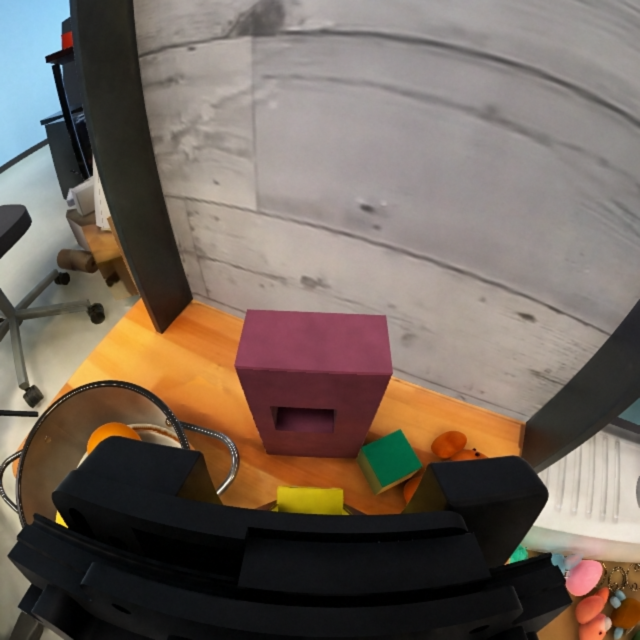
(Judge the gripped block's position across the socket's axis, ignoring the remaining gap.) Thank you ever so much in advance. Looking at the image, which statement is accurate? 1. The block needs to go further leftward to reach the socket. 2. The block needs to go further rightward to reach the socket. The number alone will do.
1
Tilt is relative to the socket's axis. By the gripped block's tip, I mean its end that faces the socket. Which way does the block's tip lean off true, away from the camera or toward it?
Toward
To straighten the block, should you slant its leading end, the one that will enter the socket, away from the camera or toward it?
away
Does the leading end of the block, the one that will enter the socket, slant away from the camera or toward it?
toward
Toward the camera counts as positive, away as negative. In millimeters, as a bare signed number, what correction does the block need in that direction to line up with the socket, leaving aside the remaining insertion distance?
2
